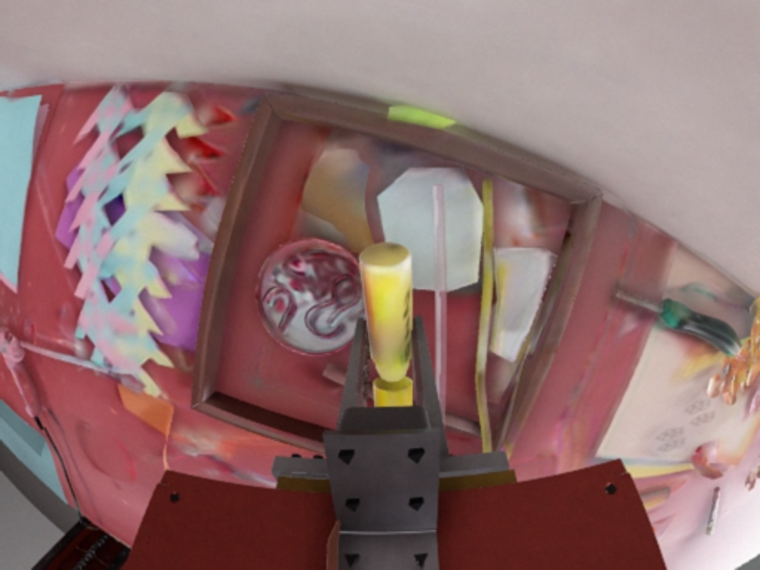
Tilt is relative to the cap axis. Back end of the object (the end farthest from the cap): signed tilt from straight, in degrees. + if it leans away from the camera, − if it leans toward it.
-26°
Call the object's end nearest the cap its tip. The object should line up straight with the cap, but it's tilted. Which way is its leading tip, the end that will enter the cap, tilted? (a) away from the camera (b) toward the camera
a
